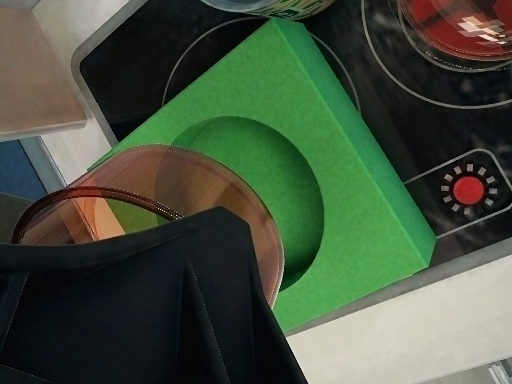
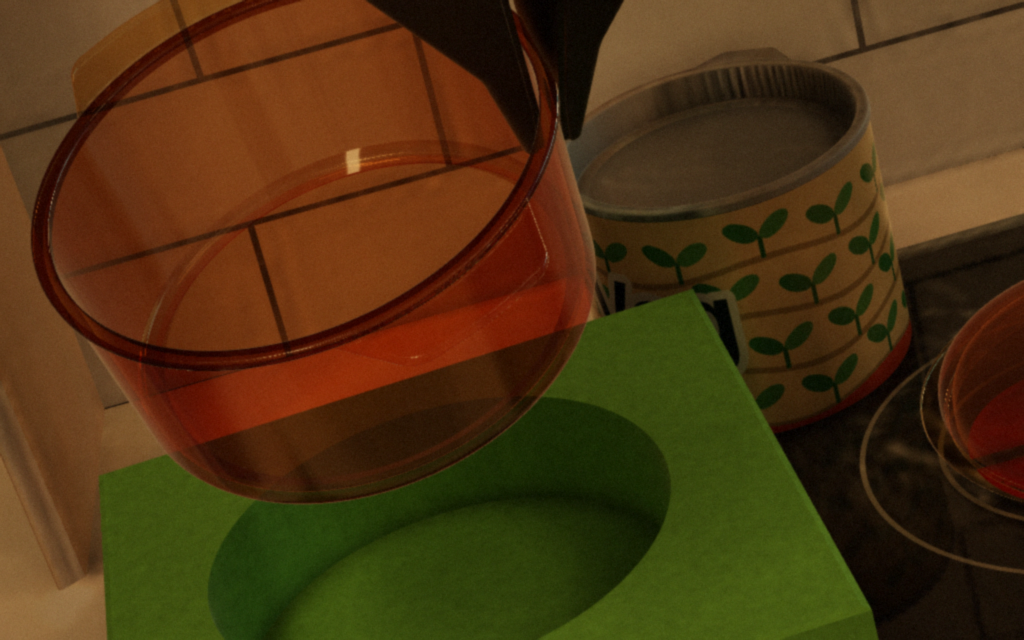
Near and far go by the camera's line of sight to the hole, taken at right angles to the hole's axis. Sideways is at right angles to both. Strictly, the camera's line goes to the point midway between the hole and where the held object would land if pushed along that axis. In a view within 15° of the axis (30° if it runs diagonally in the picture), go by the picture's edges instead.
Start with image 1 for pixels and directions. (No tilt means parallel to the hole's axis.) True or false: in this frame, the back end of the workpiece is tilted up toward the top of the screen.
False
